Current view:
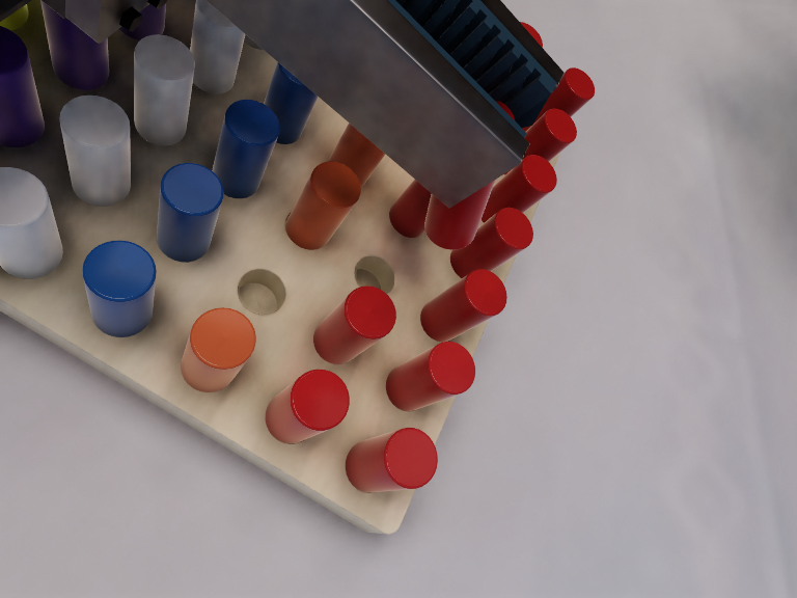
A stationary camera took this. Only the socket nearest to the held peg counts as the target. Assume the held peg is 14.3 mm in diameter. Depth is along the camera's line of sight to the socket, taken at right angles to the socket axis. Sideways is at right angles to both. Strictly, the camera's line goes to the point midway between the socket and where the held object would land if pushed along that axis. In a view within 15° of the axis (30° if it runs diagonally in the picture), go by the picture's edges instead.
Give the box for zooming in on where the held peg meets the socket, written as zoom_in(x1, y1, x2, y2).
zoom_in(290, 120, 520, 350)
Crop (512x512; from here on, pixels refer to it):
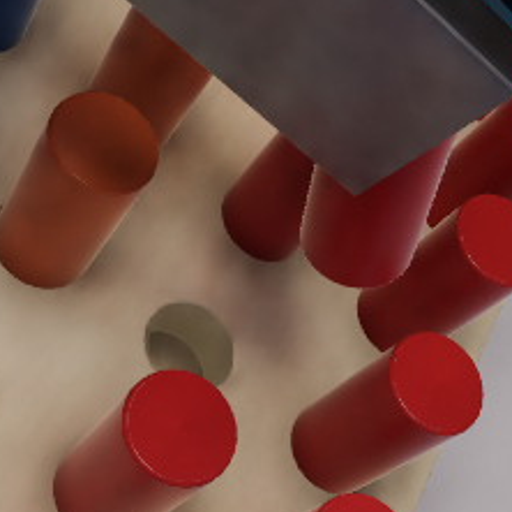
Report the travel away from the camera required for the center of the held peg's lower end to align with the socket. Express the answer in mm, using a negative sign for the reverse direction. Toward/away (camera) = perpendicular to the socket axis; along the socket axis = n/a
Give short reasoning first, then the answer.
Leading end at (356, 243), socket at (190, 346)
Gap along the axis ≈ 34.4 mm
Pushed straight in, it lands at (243, 343)
Its miss has a component of 40.5 px away from the camera
Scale that way ≈ 5.76 px/mm
Offset = 40.5 / 5.76 = 7.0 mm
Answer: -7.0
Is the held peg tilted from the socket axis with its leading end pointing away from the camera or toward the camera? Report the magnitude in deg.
away, 6 degrees
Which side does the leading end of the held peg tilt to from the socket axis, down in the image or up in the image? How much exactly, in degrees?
down, 20 degrees
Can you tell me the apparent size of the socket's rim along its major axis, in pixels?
96 px
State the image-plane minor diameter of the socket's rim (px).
81 px
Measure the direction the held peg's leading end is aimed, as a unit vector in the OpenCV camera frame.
[-0.10, 0.50, 0.86]
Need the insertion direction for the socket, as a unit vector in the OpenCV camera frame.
[-0.41, 0.33, 0.85]
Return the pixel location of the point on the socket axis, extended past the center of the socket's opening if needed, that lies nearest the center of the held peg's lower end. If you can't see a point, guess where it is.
(295, 243)
